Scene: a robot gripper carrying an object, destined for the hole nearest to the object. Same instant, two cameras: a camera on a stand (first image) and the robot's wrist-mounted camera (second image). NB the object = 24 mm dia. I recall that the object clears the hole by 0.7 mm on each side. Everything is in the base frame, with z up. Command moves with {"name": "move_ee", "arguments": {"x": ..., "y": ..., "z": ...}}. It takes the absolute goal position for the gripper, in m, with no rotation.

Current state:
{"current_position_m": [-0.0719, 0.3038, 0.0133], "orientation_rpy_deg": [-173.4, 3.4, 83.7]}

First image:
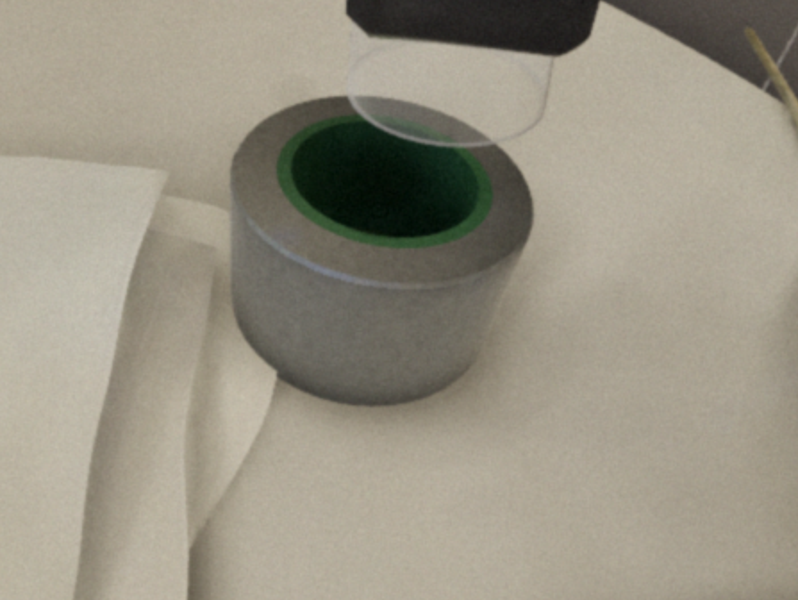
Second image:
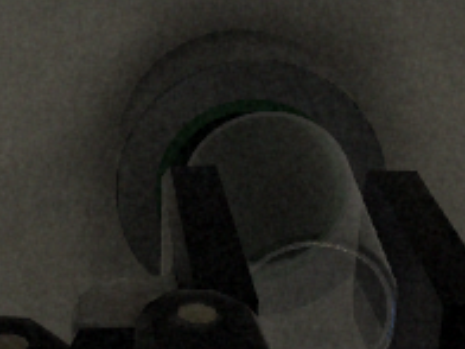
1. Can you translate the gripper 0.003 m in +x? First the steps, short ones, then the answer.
Now at [-0.0719, 0.3038, 0.0133]
Move by [0.0030, 0.0000, 0.0000]
x: -0.0719 + 0.0030 = -0.0689
y: 0.3038 + 0.0000 = 0.3038
z: 0.0133 + 0.0000 = 0.0133
=> {"name": "move_ee", "arguments": {"x": -0.0689, "y": 0.3038, "z": 0.0133}}
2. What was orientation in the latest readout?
[-173.4, 3.4, 83.7]
